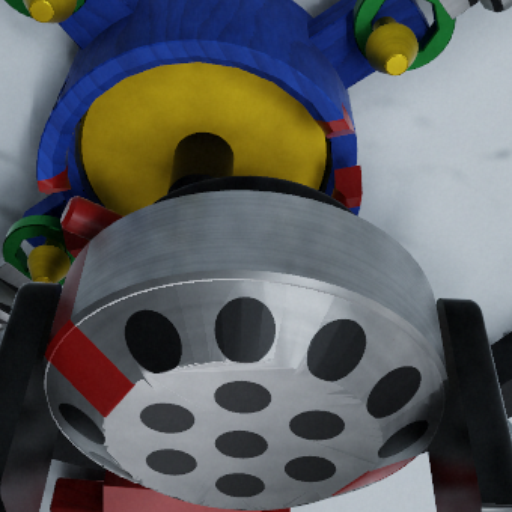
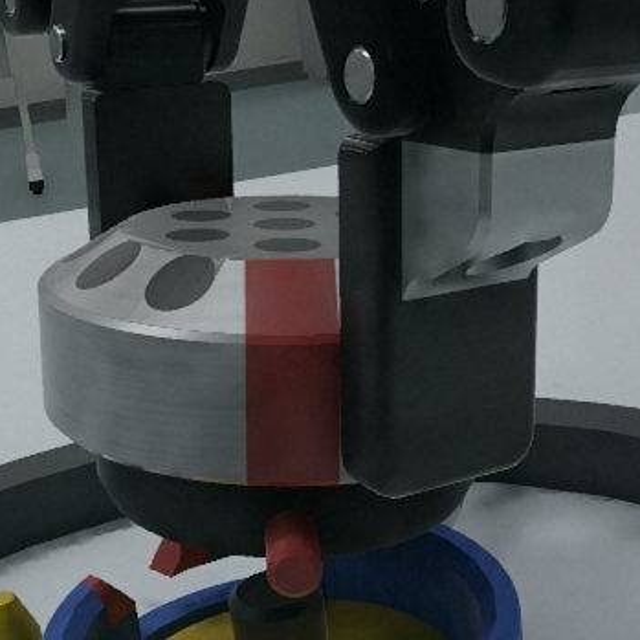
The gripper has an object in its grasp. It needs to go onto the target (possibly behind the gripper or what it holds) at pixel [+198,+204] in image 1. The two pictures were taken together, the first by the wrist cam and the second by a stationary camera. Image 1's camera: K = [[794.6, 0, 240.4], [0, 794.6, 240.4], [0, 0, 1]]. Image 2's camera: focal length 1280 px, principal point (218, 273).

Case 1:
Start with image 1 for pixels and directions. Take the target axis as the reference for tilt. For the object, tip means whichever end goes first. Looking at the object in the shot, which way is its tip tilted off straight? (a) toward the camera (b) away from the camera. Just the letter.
a
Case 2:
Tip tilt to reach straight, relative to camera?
7° away from the camera.
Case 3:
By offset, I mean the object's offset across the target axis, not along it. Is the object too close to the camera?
No.
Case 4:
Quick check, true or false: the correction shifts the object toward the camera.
True
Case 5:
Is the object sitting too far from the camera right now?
Yes
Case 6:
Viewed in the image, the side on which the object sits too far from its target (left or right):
Right
